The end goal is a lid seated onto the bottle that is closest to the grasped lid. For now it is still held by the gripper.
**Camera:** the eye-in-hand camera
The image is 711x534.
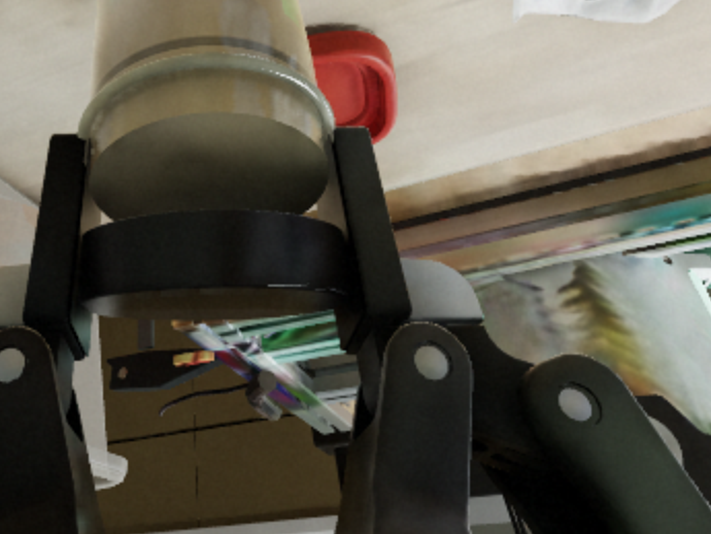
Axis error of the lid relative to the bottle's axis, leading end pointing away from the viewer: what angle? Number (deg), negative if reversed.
-15
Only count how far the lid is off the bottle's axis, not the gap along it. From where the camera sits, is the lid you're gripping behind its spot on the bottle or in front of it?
Behind
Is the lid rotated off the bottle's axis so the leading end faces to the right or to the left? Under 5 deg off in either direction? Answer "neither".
neither
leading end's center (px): (210, 243)
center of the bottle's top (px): (208, 186)
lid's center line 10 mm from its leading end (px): (212, 298)
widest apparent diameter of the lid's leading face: 266 px
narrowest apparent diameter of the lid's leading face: 58 px
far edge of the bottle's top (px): (212, 243)
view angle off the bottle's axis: 58 deg
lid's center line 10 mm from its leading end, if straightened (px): (213, 294)
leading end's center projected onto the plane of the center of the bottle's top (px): (207, 208)
